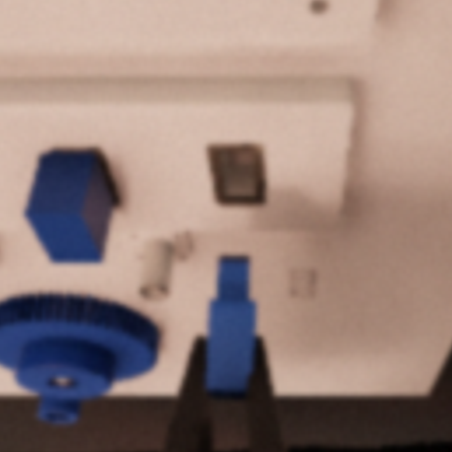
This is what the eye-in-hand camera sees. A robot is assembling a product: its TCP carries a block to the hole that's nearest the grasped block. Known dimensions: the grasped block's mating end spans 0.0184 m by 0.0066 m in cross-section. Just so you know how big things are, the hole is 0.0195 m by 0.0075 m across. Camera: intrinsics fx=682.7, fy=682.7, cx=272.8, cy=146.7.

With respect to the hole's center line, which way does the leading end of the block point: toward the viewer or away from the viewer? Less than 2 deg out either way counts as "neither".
toward

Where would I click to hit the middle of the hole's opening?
x=238, y=176

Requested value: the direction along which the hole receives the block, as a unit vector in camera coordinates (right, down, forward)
[0.00, -0.79, 0.61]

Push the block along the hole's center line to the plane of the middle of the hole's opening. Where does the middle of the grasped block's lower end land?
x=236, y=190

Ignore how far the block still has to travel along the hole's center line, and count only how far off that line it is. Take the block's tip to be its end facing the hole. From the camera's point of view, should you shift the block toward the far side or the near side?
The near side

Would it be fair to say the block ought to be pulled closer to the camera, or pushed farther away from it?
pulled

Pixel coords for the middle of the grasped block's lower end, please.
x=232, y=270

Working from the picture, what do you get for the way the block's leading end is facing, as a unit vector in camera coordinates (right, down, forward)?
[0.01, -0.87, 0.49]

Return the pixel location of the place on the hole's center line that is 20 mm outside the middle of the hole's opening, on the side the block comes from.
x=235, y=253

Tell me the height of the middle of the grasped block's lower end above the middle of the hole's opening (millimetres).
21.0 mm

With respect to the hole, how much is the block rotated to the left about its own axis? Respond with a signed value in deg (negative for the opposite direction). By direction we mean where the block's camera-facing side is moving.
-6
